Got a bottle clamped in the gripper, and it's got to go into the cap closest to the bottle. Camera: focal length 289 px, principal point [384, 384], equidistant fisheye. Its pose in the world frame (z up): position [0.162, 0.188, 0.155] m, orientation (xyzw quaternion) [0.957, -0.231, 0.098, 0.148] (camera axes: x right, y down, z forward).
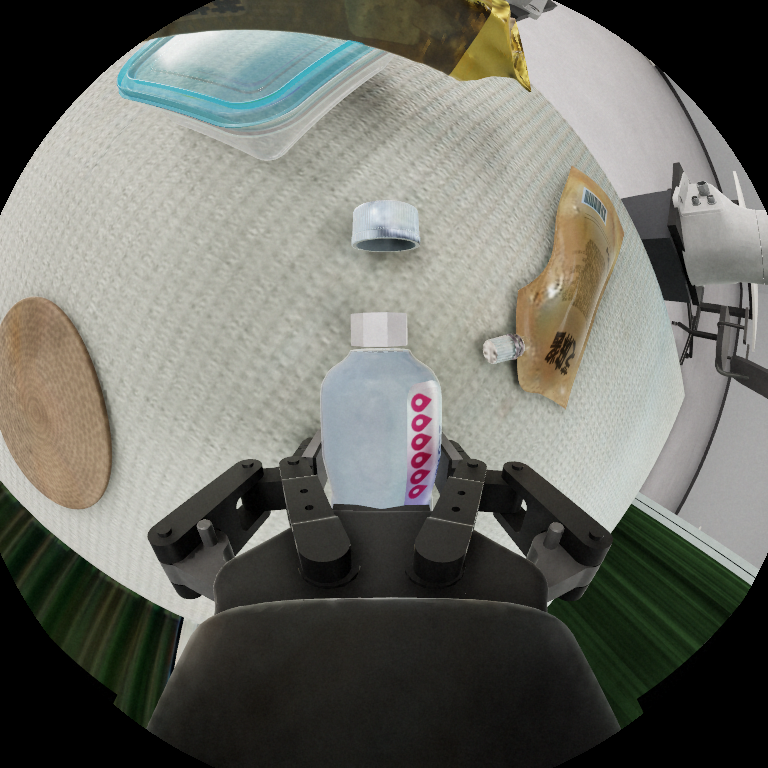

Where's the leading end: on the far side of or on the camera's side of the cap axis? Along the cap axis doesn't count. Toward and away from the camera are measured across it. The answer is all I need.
camera's side

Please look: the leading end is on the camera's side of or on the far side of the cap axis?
camera's side

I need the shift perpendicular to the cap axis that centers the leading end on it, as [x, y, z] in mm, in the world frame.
[3.4, -1.6, -3.2]

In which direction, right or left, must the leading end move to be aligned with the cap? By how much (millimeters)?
2.8 mm right

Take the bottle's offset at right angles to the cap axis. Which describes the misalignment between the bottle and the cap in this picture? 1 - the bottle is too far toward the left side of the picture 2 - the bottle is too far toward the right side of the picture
1

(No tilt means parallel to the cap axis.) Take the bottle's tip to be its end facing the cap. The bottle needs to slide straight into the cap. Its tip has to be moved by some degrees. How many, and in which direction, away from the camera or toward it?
3 degrees, toward the camera.

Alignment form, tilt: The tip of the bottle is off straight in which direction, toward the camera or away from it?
The tip is off straight by 3° away from the camera.

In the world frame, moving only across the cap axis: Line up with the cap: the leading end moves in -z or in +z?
-z

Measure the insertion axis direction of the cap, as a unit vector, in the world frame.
[0.42, 0.91, 0.01]
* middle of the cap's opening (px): [385, 245]
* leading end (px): [379, 313]
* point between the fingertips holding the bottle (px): [380, 449]
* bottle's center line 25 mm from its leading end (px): [379, 370]
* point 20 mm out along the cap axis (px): [386, 288]
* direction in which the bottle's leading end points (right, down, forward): [0.00, -0.98, -0.20]
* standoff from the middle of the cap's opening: 31.3 mm
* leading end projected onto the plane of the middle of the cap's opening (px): [379, 243]
